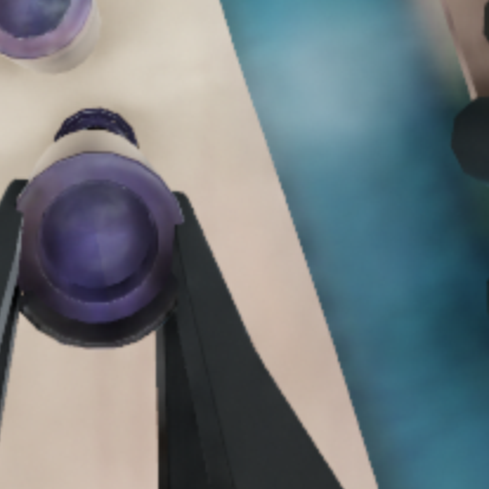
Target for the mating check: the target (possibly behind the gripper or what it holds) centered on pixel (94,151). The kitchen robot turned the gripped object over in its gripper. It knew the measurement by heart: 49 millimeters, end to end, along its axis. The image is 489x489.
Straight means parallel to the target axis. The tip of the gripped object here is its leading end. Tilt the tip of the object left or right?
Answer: Right
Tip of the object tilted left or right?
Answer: Left
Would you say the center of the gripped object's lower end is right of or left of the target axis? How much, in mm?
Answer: right, 0.5 mm
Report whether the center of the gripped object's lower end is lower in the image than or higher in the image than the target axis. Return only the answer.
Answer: lower
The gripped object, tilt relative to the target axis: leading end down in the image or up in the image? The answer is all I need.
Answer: up
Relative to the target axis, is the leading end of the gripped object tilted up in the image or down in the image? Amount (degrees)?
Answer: up, 4°
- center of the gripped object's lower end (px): (92, 191)
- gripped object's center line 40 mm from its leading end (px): (96, 236)
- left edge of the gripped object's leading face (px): (29, 192)
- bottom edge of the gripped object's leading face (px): (92, 254)
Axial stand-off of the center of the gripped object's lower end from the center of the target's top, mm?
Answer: Can't tell exactly when looking along the axis: about 14 to 31 mm. A look from the side would settle it.
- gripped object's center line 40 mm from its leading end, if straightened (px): (78, 220)
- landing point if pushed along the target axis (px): (96, 182)
